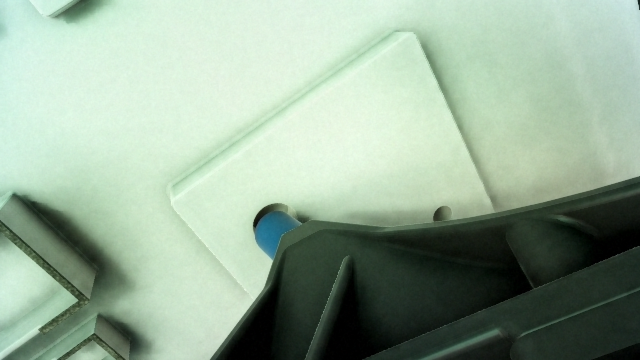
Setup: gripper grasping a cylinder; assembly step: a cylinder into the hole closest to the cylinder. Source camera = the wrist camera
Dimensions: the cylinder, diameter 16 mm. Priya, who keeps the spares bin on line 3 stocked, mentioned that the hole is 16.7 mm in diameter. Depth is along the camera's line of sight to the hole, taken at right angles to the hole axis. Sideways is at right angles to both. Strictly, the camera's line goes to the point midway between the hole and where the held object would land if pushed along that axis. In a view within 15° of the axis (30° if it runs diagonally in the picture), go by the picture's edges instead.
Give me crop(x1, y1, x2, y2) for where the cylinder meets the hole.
crop(210, 180, 310, 280)
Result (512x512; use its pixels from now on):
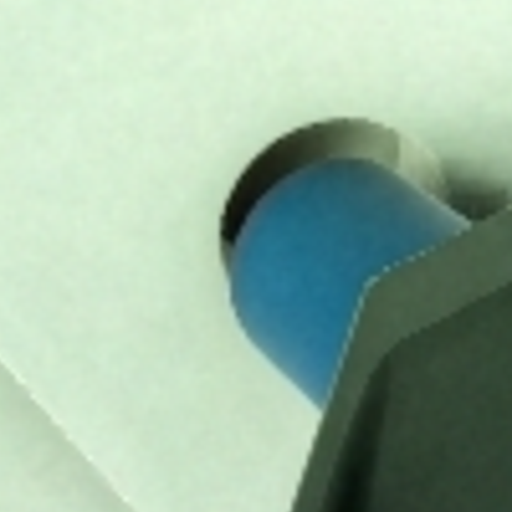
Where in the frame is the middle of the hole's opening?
(336, 228)
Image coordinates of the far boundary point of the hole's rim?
(388, 316)
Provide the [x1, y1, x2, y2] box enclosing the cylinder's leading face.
[226, 156, 435, 371]
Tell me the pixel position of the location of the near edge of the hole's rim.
(283, 137)
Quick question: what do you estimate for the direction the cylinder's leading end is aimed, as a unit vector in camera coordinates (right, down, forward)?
[-0.45, -0.19, 0.87]
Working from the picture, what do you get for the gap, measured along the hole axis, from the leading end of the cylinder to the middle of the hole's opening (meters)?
0.0032 m
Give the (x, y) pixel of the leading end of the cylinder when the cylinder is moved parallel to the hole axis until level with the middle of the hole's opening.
(322, 246)
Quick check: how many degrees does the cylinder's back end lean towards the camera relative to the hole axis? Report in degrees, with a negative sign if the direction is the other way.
1.9
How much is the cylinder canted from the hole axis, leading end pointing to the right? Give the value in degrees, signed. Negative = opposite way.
-9.3
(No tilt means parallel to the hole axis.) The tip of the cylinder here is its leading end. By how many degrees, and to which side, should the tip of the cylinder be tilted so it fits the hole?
9.3° to the right
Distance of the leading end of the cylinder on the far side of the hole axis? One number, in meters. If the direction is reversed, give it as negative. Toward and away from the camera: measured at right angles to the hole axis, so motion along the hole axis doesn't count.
0.0007
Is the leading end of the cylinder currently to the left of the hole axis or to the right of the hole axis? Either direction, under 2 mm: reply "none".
none
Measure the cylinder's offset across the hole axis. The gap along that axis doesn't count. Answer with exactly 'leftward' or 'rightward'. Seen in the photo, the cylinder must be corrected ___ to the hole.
rightward
